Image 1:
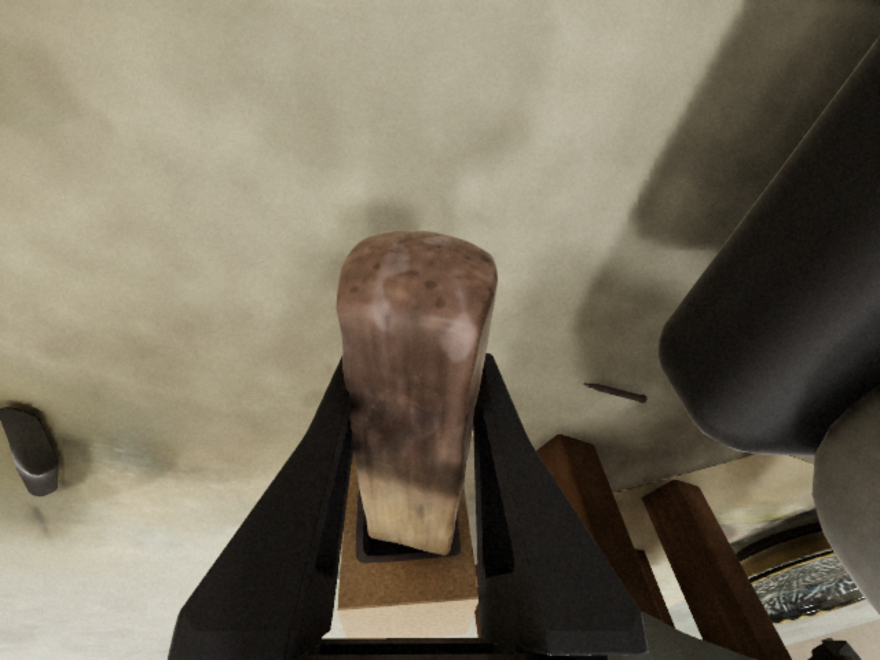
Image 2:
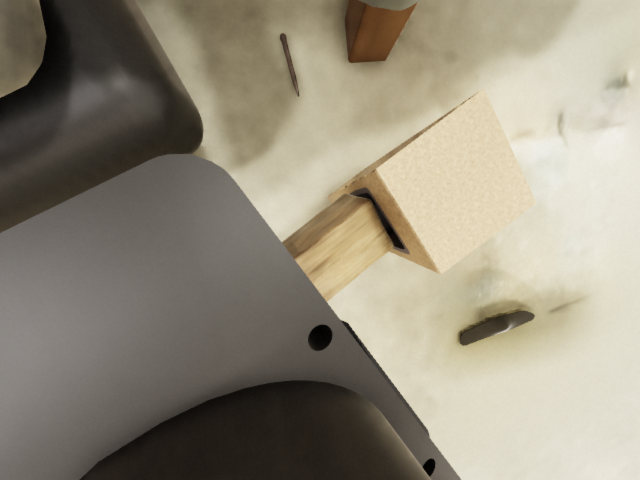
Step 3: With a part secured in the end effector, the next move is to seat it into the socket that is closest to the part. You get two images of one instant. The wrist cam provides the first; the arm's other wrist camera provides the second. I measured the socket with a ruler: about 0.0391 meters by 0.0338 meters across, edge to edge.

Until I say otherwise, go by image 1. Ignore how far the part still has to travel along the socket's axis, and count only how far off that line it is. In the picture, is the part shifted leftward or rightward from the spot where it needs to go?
It's shifted rightward.

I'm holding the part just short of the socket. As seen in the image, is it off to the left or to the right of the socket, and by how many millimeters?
To the right, 3.9 mm

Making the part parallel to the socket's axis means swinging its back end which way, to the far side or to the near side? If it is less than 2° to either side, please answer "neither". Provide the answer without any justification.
Far side

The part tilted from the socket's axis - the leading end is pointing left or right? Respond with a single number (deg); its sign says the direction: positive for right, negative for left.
0.9

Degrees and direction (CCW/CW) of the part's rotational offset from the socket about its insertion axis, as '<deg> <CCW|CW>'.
17.6 CW

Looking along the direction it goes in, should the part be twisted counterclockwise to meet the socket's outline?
Yes.

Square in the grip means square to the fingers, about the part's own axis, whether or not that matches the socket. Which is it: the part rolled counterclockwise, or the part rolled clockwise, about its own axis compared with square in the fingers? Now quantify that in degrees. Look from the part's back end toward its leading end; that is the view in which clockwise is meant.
13.8° clockwise
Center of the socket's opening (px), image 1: [407, 515]
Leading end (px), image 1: [416, 512]
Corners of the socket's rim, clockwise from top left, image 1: [364, 482], [446, 478], [454, 550], [362, 557]
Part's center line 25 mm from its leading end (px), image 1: [416, 489]
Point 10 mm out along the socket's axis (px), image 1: [407, 504]
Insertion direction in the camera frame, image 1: [-0.06, 0.72, 0.69]
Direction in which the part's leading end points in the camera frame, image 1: [-0.04, 0.68, 0.73]
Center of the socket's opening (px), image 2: [375, 220]
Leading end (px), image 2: [369, 218]
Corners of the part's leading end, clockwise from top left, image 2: [345, 191], [372, 197], [396, 247], [368, 231]
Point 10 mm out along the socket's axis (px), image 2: [362, 230]
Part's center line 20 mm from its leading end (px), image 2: [344, 238]
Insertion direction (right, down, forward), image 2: [0.80, -0.60, 0.00]
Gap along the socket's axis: 2.2 mm
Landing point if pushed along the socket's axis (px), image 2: [372, 215]
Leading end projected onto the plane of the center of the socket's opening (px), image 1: [415, 515]

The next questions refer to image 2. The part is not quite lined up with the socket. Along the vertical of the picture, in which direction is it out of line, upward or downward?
Upward

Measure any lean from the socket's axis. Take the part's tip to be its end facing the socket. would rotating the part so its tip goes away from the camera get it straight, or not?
no
